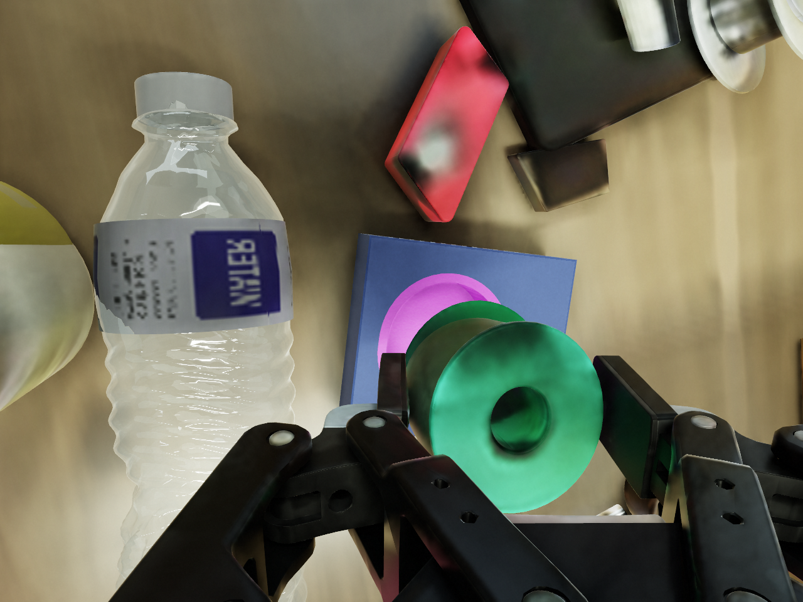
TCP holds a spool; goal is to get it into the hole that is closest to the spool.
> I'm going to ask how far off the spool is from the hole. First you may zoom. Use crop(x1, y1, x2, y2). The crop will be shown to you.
crop(250, 190, 590, 530)
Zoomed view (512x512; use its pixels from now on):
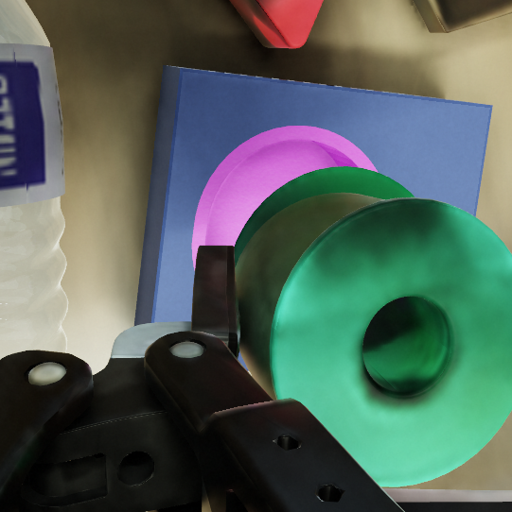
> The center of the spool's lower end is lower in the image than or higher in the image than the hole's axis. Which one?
higher
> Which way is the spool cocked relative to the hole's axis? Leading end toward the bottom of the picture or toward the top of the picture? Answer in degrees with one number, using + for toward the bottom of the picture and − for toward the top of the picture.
0
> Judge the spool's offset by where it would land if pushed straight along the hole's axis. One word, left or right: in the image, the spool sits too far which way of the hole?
left
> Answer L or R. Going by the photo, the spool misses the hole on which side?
L
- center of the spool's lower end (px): (336,284)
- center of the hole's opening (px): (294,233)
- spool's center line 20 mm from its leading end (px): (373,313)
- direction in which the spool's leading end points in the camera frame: [-0.23, -0.14, 0.96]
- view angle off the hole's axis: 21°
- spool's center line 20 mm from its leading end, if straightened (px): (373,313)
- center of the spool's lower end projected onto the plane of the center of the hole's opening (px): (265,229)
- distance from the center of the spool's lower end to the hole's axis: 8.3 mm
